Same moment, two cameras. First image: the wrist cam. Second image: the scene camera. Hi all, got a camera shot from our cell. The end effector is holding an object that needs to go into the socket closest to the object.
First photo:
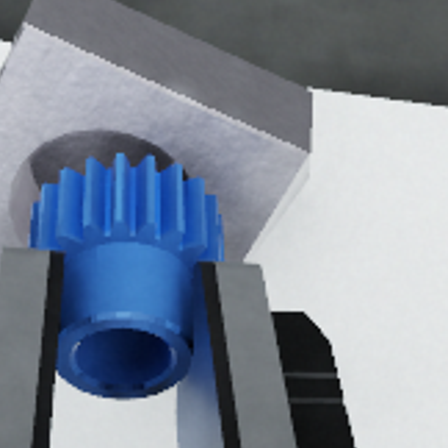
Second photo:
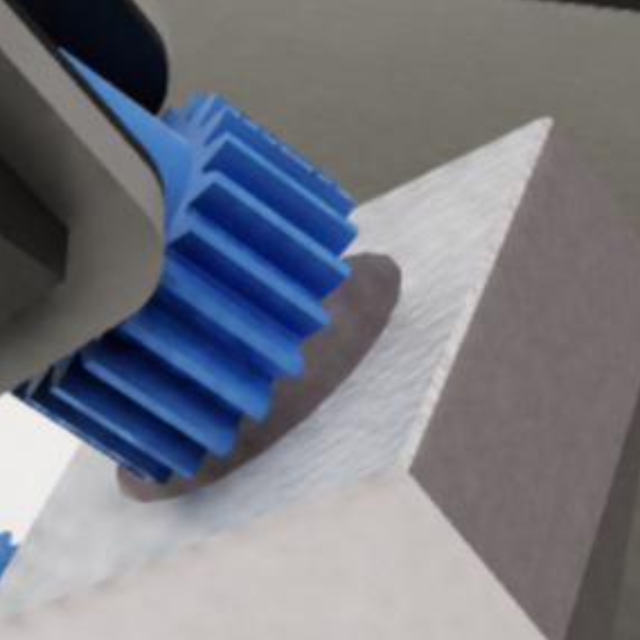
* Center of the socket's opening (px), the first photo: (104, 213)
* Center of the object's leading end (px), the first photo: (126, 221)
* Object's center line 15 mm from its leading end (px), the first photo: (124, 320)
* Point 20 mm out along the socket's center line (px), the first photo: (77, 313)
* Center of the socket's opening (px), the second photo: (256, 373)
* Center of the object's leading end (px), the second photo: (241, 331)
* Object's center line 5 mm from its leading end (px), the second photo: (180, 289)
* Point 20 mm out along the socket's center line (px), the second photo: (63, 143)
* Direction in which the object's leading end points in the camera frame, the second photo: [0.74, 0.53, 0.41]
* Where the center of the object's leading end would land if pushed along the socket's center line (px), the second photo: (280, 377)
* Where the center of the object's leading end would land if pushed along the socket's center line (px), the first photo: (130, 202)

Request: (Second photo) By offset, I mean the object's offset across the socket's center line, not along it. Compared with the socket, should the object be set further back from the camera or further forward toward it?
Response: Further back

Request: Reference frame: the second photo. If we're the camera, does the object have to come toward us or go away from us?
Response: away from us

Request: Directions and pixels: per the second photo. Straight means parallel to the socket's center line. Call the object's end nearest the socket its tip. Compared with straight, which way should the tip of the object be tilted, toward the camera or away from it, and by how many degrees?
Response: Toward the camera, 3.2°

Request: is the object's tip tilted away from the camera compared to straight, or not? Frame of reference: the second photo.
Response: yes

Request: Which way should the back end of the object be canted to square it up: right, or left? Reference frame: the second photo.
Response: It should be canted right.

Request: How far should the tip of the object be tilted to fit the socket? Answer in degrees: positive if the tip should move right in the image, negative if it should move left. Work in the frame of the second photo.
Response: -14.6°

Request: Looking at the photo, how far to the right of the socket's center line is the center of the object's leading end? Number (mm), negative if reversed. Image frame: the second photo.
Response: 1

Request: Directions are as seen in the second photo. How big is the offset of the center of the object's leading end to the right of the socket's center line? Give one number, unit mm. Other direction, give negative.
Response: 1
